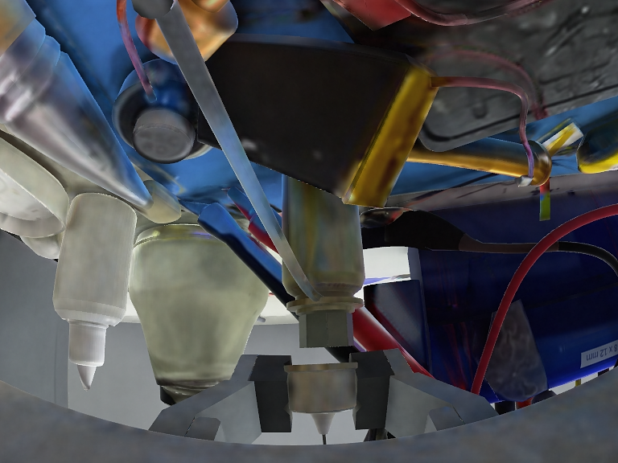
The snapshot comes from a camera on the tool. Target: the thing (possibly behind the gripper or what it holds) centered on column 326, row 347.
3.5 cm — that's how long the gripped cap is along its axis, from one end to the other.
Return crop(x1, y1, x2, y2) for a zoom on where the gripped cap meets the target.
crop(220, 290, 390, 460)
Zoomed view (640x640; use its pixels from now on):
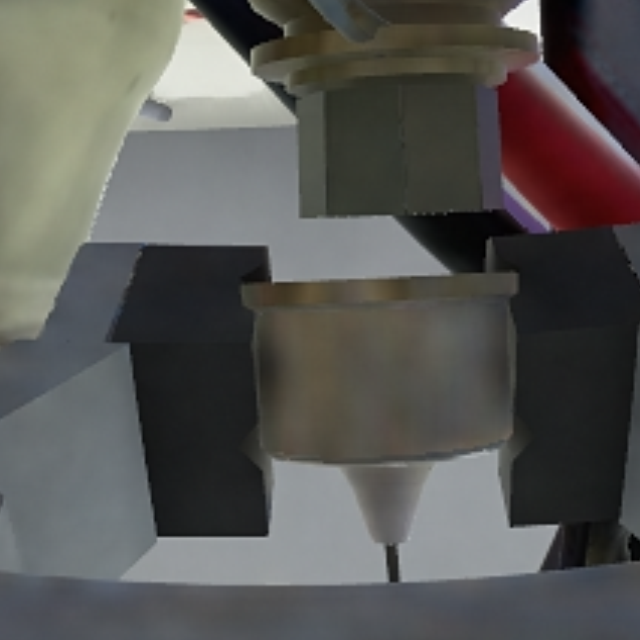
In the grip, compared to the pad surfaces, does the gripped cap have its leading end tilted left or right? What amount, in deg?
0°
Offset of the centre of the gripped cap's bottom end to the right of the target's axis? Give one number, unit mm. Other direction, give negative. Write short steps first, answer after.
Leading end at (379, 281), target at (402, 214)
Gap along the axis ≈ 4.8 mm
Pushed straight on, it lands at (376, 216)
Its miss has a component of 25.9 px left
Scale that way ≈ 14.37 px/mm
Offset = 25.9 / 14.37 = 1.8 mm
=> -1.8
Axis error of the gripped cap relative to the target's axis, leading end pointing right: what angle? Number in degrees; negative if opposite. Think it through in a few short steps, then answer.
Leading end at (379, 281)
20 mm back along its center line: (390, 551)
If it were straight, that would be at (389, 546)
The difference has a component of 1.3 px right
At about 14.25 px/mm, that's 1.3 / 14.25 = 0.1 mm
Its tail end leans asin(0.1 / 20) = 0° that way
=> 0
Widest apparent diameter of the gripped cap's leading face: 275 px
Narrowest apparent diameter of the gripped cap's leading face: 7 px
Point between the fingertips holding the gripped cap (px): (379, 306)
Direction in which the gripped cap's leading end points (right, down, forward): [-0.04, -0.90, 0.44]
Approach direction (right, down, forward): [-0.03, -0.93, 0.37]
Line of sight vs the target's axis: 90°
